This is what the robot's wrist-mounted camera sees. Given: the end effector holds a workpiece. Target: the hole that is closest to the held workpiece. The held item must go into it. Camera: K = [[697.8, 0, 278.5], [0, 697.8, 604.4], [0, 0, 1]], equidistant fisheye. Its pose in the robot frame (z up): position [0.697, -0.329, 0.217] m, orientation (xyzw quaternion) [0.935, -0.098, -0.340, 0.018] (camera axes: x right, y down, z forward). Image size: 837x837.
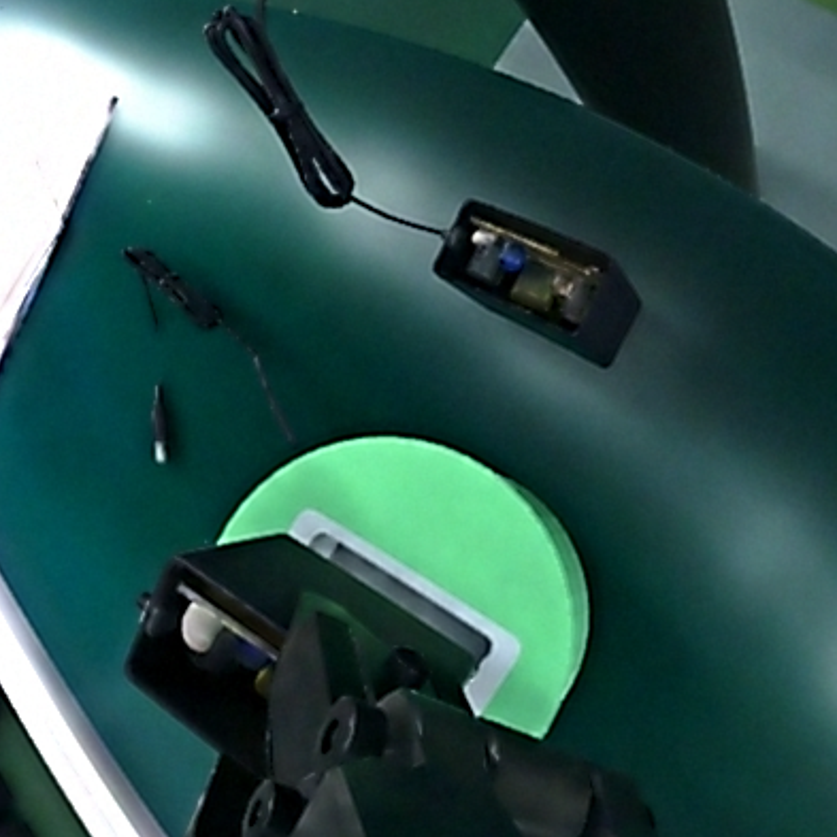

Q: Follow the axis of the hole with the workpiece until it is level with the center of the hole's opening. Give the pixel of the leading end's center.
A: (375, 633)
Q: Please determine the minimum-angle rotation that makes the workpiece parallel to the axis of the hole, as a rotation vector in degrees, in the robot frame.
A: [-6, 9, 2]
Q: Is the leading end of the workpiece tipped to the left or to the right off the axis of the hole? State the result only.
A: Right
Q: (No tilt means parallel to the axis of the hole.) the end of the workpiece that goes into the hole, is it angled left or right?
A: right
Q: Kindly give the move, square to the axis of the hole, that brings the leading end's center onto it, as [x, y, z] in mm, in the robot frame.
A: [-0.1, 0.1, 0.0]
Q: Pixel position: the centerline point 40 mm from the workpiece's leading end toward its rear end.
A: (256, 700)
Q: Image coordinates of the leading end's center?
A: (349, 642)
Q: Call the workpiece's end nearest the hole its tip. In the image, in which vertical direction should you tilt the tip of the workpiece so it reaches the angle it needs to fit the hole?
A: Down
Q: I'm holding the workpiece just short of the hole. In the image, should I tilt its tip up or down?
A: Down
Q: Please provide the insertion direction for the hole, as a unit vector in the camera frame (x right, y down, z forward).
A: [0.35, -0.04, 0.94]
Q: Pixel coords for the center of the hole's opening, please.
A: (375, 632)
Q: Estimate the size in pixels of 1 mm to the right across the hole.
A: 4.0
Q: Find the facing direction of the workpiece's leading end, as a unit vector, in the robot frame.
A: [-0.19, 0.12, -0.98]
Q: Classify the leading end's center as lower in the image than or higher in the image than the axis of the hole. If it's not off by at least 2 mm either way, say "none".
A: none
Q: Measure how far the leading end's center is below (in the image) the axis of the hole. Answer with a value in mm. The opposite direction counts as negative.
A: 0
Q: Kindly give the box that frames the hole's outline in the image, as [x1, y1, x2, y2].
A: [262, 528, 496, 739]
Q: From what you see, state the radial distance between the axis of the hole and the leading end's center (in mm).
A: 0 mm
